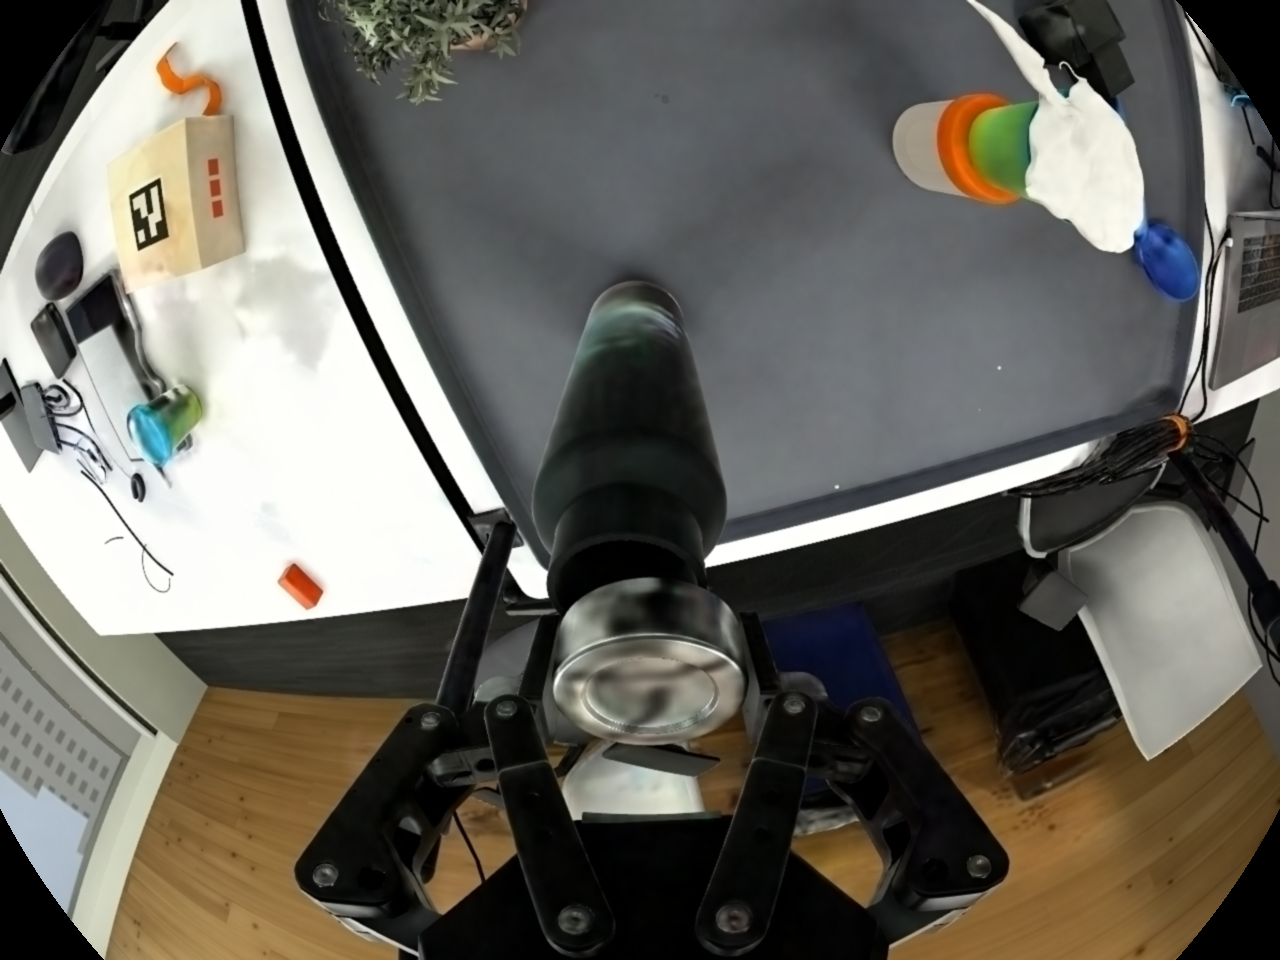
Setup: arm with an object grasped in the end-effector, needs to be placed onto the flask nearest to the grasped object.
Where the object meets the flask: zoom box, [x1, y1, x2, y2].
[480, 430, 810, 760]
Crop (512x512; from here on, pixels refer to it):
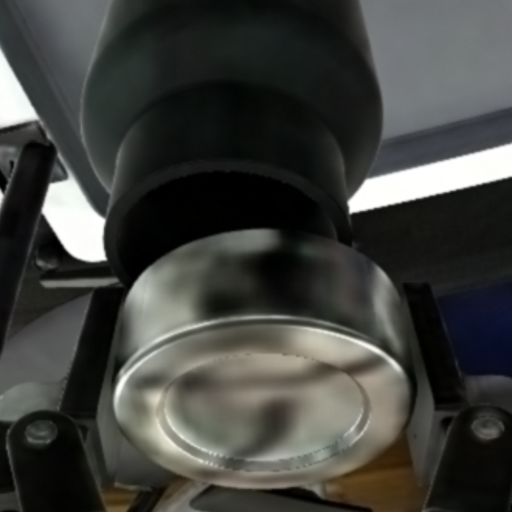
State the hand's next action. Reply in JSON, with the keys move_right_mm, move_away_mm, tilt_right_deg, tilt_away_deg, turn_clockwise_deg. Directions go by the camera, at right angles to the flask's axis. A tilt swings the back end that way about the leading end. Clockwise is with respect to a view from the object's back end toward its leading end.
{"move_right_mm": -7.0, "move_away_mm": -15.5, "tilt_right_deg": 0, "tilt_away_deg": 5, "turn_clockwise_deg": 0}
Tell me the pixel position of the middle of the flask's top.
[227, 253]
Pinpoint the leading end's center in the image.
[262, 330]
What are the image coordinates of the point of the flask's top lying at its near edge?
[225, 158]
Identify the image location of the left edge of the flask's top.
[102, 250]
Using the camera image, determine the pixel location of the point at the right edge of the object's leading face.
[401, 328]
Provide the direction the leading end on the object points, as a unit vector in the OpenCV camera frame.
[0.00, -0.50, 0.86]
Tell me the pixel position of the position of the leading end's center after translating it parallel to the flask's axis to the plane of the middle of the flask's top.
[262, 302]
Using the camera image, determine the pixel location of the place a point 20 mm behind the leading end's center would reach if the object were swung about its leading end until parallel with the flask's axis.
[263, 415]
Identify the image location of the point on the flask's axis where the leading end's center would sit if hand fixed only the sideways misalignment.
[226, 282]
